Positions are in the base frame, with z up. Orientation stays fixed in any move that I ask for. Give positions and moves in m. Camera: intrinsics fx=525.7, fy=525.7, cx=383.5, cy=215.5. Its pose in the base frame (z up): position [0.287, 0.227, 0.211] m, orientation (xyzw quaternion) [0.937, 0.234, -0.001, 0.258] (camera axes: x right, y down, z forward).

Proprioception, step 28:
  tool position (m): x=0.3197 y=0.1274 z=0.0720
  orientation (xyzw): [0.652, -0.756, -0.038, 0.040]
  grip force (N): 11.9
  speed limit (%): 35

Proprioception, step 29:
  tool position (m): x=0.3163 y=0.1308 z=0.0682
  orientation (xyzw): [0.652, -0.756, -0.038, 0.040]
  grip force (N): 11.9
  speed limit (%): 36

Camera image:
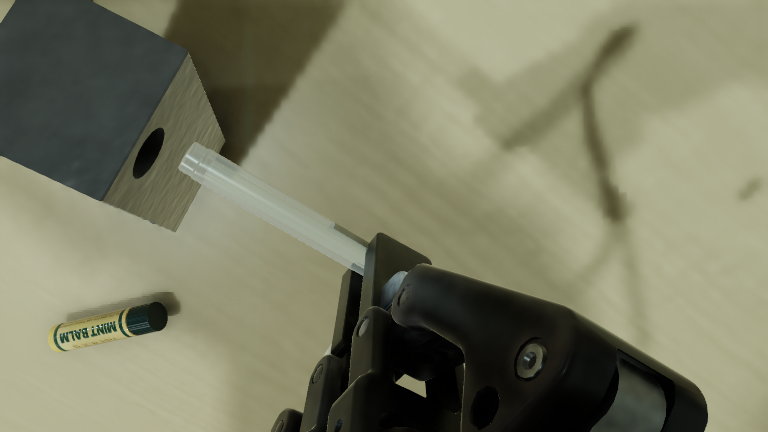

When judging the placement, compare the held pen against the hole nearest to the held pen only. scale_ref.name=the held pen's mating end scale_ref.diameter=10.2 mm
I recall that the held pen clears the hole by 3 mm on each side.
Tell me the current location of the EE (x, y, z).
x=0.3163 y=0.1308 z=0.0682
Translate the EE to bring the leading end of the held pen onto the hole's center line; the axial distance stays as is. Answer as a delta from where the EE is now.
x=0.0000 y=-0.0020 z=0.0045
